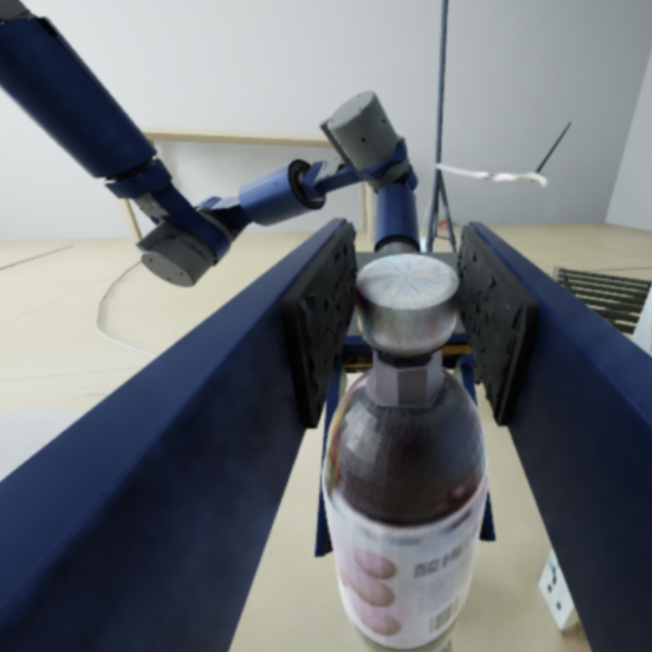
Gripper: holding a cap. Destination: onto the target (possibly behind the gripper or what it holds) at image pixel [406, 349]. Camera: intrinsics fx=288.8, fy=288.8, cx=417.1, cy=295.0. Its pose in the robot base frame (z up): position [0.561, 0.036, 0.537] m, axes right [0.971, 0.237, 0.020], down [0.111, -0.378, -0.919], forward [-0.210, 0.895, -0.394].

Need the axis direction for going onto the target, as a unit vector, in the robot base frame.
[0.00, 0.00, -1.00]
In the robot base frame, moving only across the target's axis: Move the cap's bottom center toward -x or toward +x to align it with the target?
-x
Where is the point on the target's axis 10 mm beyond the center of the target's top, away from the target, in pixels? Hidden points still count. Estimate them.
x=406, y=325
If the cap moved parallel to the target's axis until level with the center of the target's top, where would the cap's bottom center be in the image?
x=406, y=358
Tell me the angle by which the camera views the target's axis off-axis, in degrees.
56°
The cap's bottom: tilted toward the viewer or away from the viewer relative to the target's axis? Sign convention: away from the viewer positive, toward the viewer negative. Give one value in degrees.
+12
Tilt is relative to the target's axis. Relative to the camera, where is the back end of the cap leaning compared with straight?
Toward the camera
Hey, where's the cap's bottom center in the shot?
x=407, y=322
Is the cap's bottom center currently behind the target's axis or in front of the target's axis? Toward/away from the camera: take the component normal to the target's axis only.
In front
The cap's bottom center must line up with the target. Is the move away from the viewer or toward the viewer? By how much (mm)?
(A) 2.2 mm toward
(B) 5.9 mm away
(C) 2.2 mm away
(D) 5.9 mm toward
B
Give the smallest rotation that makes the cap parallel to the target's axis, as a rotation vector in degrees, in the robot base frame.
[-12, -3, 0]
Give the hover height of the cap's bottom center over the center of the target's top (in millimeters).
14.7 mm
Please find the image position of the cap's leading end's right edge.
x=454, y=322
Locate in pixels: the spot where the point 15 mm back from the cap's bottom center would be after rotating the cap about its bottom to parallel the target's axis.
x=407, y=280
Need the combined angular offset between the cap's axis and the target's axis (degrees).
12°
